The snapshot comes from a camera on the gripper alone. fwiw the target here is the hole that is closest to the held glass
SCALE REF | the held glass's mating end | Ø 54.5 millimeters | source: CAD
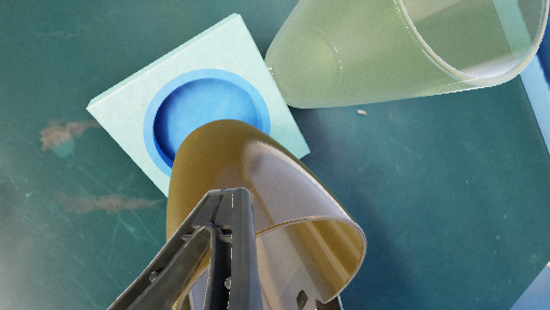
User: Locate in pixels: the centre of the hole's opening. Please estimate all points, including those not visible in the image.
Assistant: (210, 132)
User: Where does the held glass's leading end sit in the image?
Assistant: (221, 157)
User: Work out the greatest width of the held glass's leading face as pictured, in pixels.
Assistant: 92 px
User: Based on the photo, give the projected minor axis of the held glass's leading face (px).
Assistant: 70 px
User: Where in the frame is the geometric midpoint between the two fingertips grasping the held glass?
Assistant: (281, 239)
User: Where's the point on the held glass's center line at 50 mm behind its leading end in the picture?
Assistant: (252, 227)
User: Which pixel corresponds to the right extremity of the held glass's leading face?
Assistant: (262, 139)
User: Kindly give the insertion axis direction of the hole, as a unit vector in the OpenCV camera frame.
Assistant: [-0.31, -0.42, 0.85]
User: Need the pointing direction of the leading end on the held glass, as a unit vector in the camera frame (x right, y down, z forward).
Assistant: [-0.38, -0.59, 0.71]
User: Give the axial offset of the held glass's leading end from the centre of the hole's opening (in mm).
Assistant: 10.1 mm
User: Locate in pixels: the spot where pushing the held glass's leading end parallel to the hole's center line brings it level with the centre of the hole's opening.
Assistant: (218, 149)
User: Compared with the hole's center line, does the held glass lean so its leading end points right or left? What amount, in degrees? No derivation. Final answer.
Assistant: Left, 1°
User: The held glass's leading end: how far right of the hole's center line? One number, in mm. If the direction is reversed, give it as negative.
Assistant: 0.3
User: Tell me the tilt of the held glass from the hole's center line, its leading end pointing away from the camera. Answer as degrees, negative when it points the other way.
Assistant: -13
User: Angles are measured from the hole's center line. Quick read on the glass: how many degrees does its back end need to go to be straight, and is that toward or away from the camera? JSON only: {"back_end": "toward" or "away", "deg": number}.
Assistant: {"back_end": "toward", "deg": 13}
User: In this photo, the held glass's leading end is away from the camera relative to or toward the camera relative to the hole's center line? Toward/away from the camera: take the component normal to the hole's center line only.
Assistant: Away
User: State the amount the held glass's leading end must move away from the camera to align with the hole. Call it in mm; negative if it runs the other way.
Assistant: -10.9
